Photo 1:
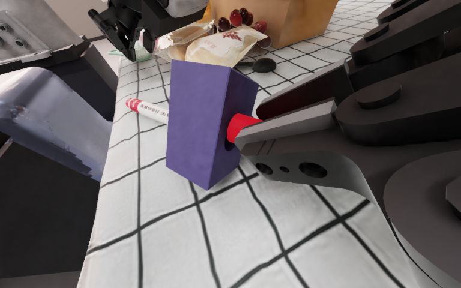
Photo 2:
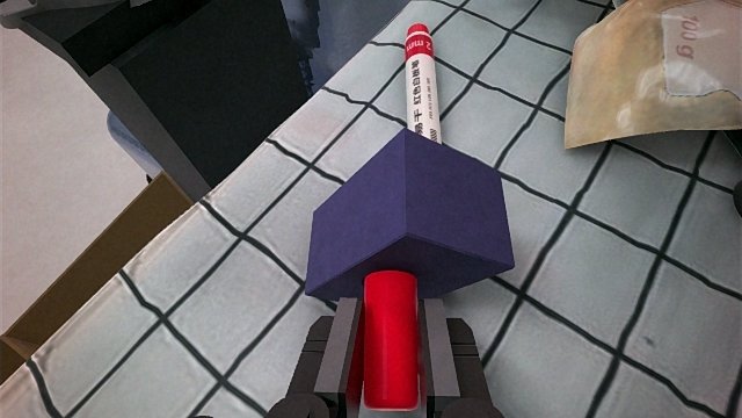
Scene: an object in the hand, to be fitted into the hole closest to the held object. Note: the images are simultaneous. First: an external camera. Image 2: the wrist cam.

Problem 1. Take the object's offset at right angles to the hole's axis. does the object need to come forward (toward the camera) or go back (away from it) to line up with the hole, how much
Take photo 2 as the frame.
back, 7.1 mm
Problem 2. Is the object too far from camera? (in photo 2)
No
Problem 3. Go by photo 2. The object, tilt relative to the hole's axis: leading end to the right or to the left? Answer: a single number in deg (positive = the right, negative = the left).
0
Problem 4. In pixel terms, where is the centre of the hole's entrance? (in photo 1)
(233, 136)
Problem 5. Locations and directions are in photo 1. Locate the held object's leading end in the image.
(234, 127)
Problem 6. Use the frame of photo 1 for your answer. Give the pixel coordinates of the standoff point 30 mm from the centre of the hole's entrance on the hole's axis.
(284, 154)
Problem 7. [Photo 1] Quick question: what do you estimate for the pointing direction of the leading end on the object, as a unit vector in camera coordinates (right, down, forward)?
[-0.86, -0.33, 0.39]
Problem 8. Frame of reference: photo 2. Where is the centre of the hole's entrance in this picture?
(390, 283)
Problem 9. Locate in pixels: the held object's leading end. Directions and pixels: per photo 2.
(390, 279)
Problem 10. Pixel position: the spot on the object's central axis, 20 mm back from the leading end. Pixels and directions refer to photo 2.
(390, 345)
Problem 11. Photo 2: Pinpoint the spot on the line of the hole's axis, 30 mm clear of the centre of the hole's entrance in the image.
(389, 381)
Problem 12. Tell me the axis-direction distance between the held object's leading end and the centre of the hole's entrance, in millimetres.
1.3
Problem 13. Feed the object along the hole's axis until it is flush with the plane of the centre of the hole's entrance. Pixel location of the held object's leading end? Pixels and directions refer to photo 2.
(390, 275)
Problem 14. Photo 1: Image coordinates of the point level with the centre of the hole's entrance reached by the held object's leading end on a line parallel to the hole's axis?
(232, 127)
